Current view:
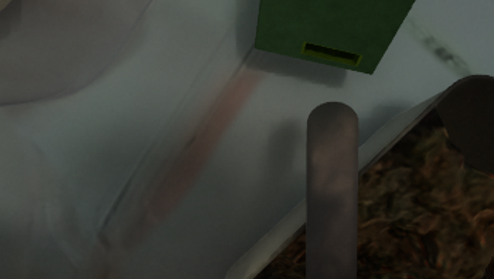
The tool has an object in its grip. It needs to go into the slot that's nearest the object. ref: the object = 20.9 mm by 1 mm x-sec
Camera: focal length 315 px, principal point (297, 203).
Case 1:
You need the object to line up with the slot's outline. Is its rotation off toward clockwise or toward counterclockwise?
It's off toward counterclockwise.
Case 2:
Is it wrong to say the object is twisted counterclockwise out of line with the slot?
No
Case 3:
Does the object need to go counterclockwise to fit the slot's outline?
No
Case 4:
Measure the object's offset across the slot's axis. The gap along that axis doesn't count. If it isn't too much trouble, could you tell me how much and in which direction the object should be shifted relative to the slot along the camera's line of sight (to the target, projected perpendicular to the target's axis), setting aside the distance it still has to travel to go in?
2 mm away from the camera
